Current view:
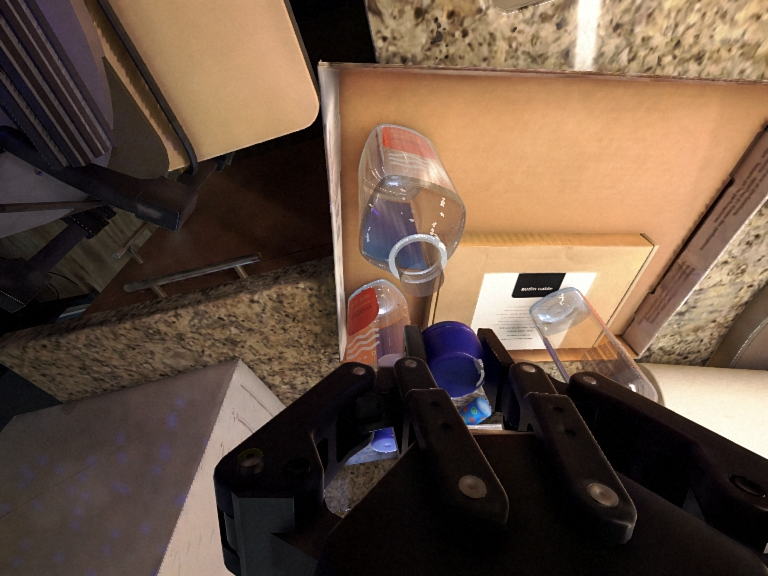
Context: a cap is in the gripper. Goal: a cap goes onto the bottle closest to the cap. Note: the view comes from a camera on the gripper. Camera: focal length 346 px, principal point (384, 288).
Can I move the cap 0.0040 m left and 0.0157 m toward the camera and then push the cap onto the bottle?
No. Swing the cap's tail end 9° away from the camera, pivoting on its leading end. Then make that move, and guide it straight on.
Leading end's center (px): (446, 344)
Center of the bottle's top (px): (422, 280)
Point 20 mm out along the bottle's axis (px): (428, 306)
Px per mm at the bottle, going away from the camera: 1.5
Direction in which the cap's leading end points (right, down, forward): [0.00, -0.52, 0.85]
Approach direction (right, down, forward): [-0.06, -0.64, 0.77]
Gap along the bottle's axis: 0.0318 m
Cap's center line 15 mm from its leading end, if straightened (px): (453, 370)
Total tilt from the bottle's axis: 9°
